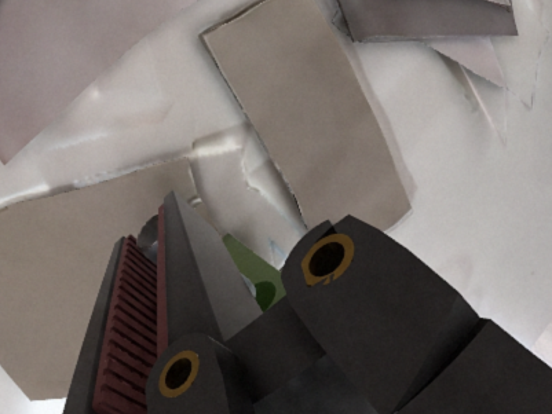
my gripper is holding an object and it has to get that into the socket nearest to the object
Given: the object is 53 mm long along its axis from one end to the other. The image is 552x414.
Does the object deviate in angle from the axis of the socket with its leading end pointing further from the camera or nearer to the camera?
Further

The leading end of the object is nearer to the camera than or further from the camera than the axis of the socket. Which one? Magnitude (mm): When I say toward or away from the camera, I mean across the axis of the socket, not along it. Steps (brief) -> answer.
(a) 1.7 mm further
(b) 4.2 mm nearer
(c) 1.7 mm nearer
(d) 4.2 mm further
Leading end at (242, 297), socket at (253, 301)
Gap along the axis ≈ 2.2 mm
Pushed straight in, it lands at (245, 300)
Its miss has a component of 5.6 px further from the camera
Scale that way ≈ 1.33 px/mm
Offset = 5.6 / 1.33 = 4.2 mm
So: d

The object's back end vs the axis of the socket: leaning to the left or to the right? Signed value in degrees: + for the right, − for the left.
-8
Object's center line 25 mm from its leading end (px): (204, 271)
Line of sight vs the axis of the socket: 55 degrees
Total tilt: 17 degrees
